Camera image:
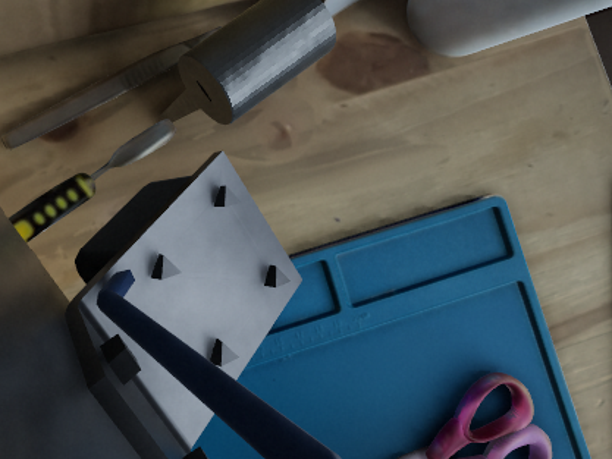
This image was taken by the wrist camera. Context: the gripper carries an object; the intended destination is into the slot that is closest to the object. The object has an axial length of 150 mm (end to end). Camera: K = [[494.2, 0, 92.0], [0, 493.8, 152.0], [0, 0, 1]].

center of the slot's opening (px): [204, 90]
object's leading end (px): [173, 124]
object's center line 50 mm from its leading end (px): [57, 205]
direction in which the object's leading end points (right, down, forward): [0.82, -0.57, 0.10]
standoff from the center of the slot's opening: 14.9 mm
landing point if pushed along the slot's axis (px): [206, 100]
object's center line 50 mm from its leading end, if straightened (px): [58, 206]
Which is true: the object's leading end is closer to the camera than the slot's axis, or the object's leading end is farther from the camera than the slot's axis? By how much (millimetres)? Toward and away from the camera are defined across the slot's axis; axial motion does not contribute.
farther, 3.7 mm
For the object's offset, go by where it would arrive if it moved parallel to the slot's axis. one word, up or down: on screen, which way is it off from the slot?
down
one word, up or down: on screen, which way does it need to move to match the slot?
up
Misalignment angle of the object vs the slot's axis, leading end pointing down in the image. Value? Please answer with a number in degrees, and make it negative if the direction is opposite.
0
